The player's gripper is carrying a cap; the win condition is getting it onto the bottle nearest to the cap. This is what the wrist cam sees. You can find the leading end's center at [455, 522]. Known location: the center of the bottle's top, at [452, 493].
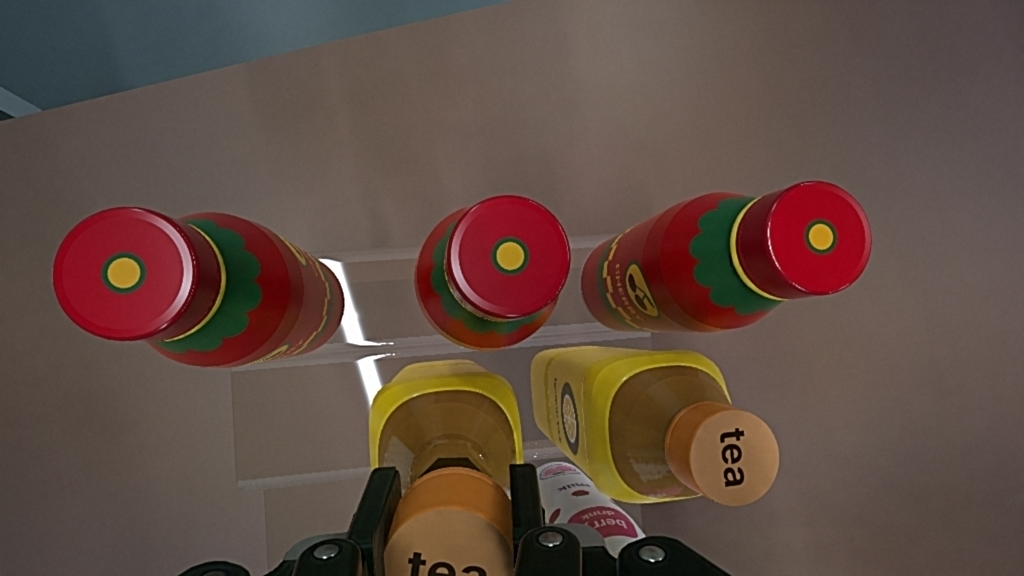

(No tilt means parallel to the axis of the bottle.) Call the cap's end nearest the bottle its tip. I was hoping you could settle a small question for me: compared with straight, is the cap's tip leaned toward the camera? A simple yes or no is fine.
Yes
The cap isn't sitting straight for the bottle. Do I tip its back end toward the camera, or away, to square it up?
Toward
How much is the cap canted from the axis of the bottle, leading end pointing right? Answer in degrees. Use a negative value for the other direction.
8
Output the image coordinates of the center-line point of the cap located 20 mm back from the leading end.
[448, 569]
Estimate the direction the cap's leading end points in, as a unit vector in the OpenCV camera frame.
[-0.01, -0.15, 0.99]
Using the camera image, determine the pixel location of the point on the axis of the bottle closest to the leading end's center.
[455, 521]
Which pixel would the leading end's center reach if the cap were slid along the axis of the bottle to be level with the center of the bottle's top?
[452, 493]
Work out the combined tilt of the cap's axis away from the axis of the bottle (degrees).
14 degrees
